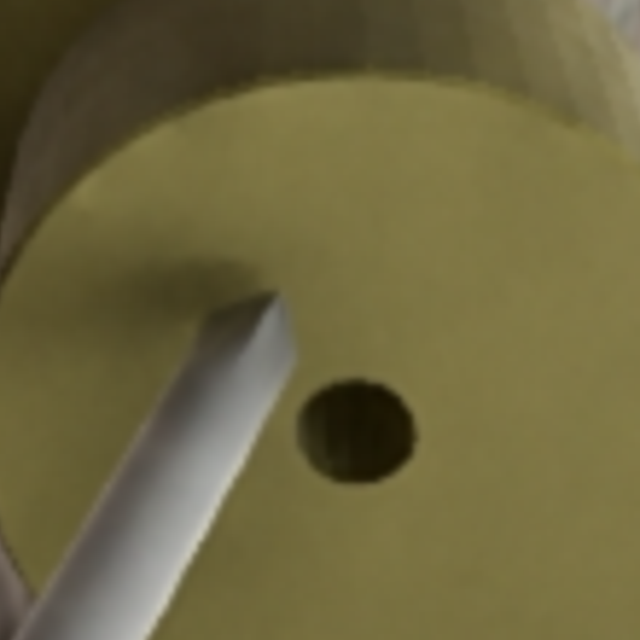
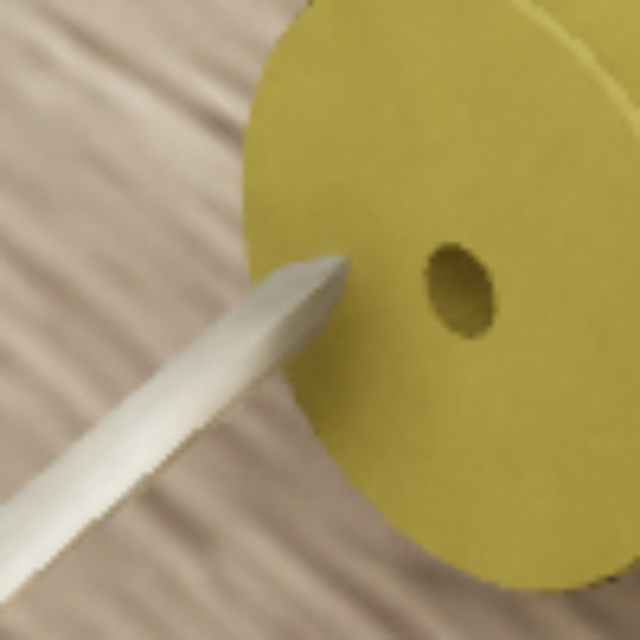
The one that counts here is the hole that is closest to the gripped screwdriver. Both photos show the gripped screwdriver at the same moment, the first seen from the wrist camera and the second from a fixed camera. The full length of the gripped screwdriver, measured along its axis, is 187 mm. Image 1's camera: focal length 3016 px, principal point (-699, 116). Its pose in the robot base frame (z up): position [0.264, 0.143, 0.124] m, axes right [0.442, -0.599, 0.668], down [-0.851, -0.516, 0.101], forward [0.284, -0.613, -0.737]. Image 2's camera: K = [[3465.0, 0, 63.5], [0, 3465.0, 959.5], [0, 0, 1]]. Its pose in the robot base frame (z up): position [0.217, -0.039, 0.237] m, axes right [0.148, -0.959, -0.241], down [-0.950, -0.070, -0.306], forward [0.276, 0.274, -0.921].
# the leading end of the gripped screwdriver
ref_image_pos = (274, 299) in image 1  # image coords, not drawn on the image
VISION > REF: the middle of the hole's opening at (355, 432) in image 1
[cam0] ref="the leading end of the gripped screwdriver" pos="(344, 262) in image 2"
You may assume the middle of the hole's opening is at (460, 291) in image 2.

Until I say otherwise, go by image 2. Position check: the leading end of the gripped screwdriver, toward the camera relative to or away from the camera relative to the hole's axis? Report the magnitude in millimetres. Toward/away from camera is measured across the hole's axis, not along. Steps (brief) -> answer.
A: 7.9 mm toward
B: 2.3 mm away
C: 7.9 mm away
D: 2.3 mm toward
Image 2: leading end at (344, 262), hole at (460, 291)
Image 1: leading end at (274, 299), hole at (355, 432)
Let g be the gap along the axis, d the offset away from image 2's camera, and s the offset downward in image 2
s ≈ -4.8 mm
In image 2 it looks 5.9 mm out along the axis: 0.76 g + 0.65 d + 0.01 s = 5.9
In image 1 it looks -7.2 mm out along the axis: 0.41 g - 0.52 d + 0.74 s = -7.2
Solving: g = 1.1 mm, d = 7.9 mm
So: C
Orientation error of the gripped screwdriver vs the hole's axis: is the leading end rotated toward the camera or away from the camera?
toward
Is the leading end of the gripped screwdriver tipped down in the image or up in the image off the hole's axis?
up
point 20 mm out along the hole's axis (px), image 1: (367, 604)
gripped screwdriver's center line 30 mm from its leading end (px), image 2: (19, 546)
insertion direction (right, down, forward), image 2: [0.76, -0.43, 0.49]
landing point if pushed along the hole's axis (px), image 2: (357, 255)
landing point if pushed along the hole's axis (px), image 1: (274, 291)
